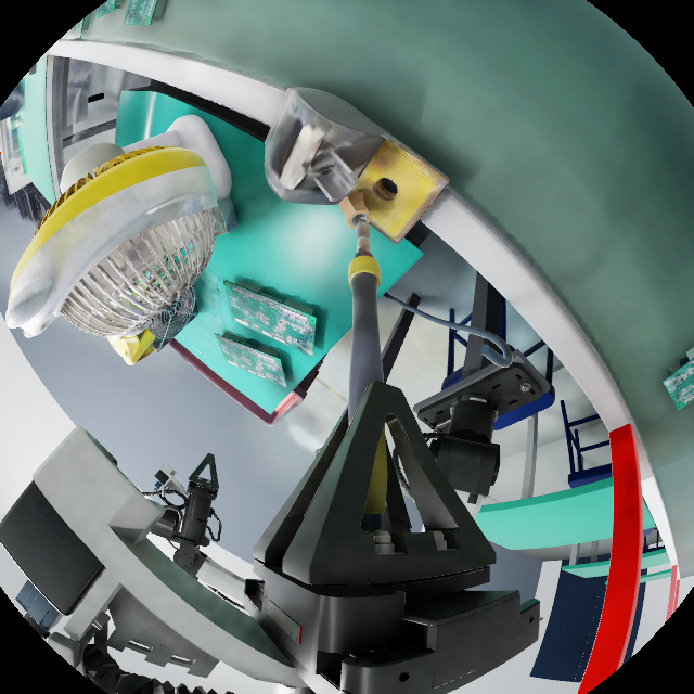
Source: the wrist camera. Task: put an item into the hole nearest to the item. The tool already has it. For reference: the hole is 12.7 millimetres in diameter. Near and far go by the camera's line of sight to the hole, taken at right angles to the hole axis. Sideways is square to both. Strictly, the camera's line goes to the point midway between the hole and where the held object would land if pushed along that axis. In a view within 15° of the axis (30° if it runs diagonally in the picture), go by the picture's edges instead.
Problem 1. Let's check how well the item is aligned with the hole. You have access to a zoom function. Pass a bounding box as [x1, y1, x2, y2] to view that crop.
[320, 180, 430, 290]
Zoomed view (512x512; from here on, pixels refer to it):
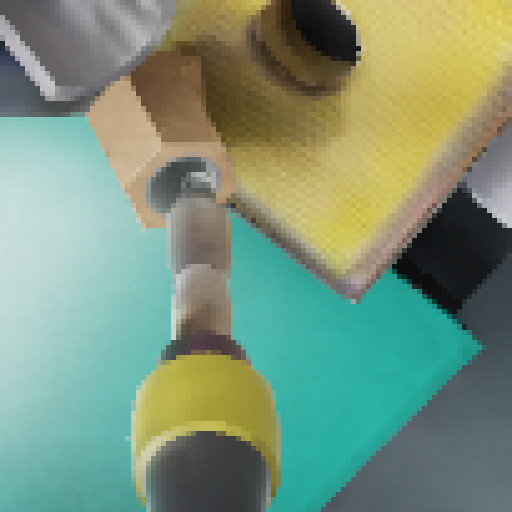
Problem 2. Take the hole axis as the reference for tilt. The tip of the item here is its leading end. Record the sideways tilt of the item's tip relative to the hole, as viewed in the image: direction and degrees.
Right, 12°
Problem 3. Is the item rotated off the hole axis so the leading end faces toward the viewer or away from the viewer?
away
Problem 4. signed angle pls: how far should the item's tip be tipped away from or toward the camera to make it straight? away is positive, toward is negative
-17°
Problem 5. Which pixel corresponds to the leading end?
(196, 177)
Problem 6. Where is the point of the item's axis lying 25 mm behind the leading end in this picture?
(199, 247)
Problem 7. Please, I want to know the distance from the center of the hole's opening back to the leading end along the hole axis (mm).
1.1 mm
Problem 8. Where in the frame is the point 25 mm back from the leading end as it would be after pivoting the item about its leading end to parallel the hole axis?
(245, 267)
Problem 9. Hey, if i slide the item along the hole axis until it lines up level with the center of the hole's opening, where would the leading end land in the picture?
(194, 173)
